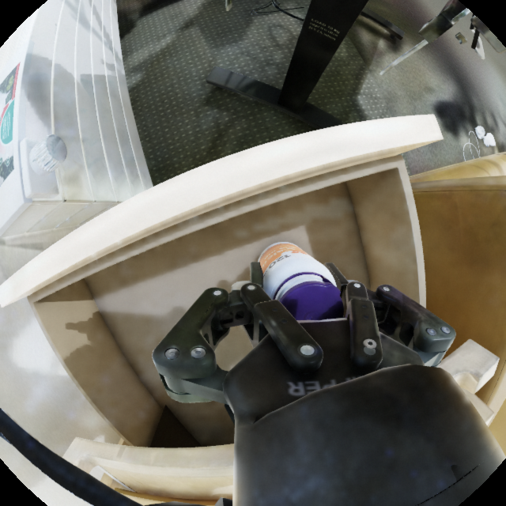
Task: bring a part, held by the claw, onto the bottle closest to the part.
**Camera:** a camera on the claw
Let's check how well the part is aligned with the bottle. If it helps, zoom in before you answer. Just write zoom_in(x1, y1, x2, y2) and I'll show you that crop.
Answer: zoom_in(240, 250, 360, 370)
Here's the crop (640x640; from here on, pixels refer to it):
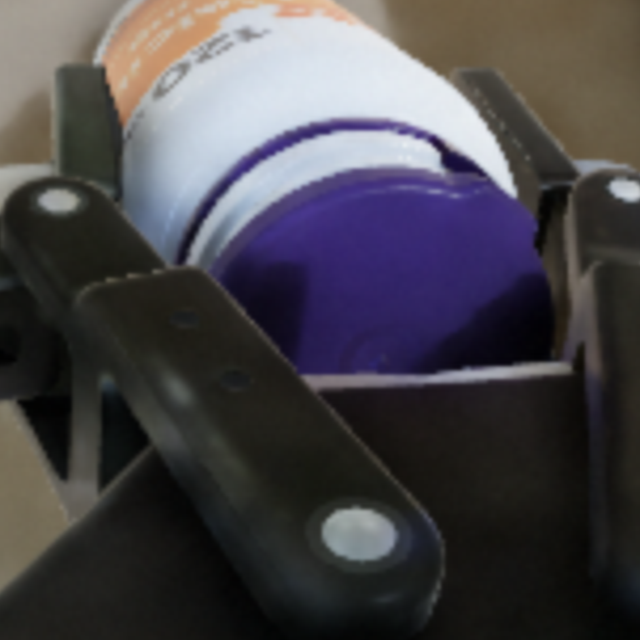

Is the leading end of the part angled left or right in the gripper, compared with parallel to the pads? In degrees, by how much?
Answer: left, 2 degrees

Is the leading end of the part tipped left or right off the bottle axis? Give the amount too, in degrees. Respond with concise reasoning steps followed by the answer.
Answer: Leading end at [372, 339]
10 mm back along its center line: [400, 382]
If it were straight, that would be at [398, 383]
The difference has a component of 1.1 px right
At about 9.94 px/mm, that's 1.1 / 9.94 = 0.1 mm
Its rear end leans asin(0.1 / 10) = 1° that way, so its leading end points left
=> left, 1 degree

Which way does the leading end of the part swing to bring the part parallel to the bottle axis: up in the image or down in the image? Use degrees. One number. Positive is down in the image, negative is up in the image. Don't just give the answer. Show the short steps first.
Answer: Leading end at [372, 339]
10 mm back along its center line: [400, 382]
If it were straight, that would be at [398, 383]
The difference has a component of 0.5 px up in the image
At about 9.17 px/mm, that's 0.5 / 9.17 = 0.1 mm
Its rear end leans asin(0.1 / 10) = 1° that way, so its leading end points down in the image
=> -1
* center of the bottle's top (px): [366, 323]
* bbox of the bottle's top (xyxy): [201, 164, 519, 465]
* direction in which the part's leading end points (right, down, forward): [-0.04, -0.17, 0.98]
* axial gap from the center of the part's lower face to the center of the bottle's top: 2.7 mm
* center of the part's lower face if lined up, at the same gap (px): [373, 334]
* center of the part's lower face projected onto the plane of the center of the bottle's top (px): [365, 328]
